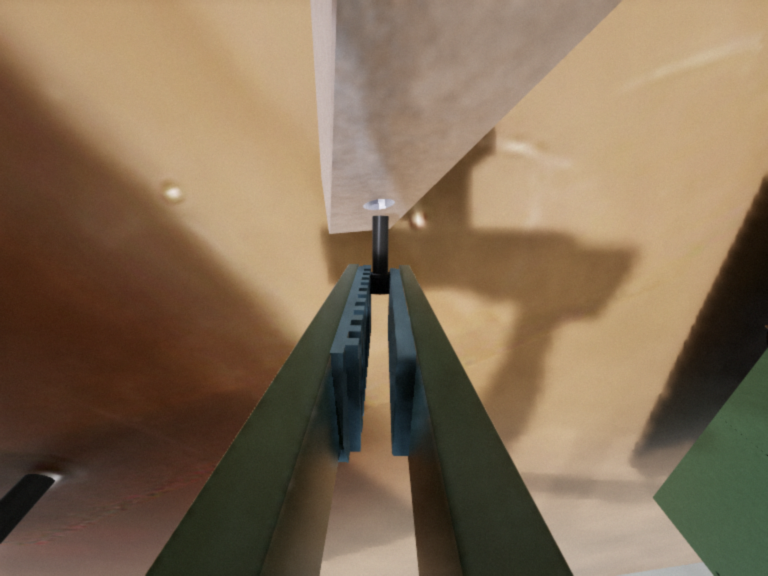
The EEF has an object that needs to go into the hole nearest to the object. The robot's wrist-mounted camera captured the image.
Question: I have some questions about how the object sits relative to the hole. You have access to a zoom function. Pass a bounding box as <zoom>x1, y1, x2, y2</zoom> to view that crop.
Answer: <zoom>290, 170, 460, 340</zoom>
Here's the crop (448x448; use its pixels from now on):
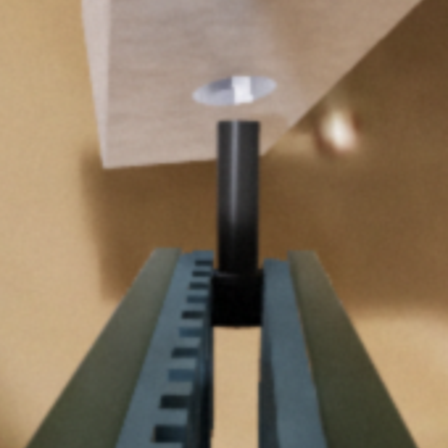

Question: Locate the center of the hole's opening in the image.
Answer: (234, 91)

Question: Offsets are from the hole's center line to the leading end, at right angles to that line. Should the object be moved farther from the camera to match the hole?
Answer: Yes

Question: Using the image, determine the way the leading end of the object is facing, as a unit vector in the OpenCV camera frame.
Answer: [0.00, -0.99, -0.16]

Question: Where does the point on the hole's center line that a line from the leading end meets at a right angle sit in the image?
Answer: (239, 128)

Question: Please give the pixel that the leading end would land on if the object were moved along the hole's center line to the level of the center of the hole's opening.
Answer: (233, 84)

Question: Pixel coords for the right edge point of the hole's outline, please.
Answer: (276, 85)

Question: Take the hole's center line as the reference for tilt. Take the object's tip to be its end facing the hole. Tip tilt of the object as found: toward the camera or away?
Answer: As found, the tip is tilted 8° toward the camera.

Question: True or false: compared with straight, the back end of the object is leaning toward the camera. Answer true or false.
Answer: false

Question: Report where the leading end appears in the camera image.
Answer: (238, 122)

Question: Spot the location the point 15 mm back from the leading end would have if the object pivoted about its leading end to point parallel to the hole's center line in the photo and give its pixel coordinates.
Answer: (255, 253)

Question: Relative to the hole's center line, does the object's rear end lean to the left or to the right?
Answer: Left

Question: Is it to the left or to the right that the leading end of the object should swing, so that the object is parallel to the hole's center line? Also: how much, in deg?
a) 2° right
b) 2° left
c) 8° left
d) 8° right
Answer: c
